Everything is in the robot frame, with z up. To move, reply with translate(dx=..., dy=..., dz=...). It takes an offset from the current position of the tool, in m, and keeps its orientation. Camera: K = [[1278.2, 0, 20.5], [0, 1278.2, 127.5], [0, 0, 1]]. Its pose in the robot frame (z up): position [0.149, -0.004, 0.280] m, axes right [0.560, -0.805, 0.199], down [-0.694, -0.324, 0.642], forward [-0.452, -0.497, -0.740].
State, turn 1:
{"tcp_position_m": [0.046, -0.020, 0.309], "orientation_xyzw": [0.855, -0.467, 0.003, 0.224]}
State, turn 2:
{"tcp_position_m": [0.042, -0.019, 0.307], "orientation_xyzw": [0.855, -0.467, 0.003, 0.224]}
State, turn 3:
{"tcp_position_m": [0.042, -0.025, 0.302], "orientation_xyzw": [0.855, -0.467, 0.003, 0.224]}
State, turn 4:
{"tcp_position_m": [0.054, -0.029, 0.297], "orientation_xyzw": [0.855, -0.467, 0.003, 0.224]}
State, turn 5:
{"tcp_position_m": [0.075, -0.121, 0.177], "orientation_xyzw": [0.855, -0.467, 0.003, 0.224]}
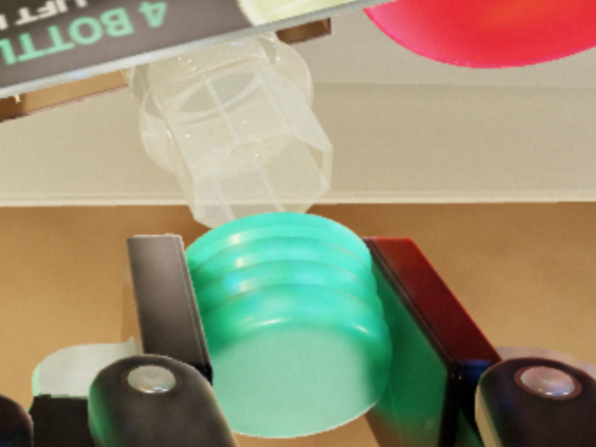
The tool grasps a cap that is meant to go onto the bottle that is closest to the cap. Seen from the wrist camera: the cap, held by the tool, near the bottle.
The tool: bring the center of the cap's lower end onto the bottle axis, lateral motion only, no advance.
translate(dx=0.005, dy=0.000, dz=0.000)
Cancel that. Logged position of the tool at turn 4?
[0.054, -0.029, 0.297]
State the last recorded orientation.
[0.855, -0.467, 0.003, 0.224]
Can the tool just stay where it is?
translate(dx=0.000, dy=0.000, dz=0.000)
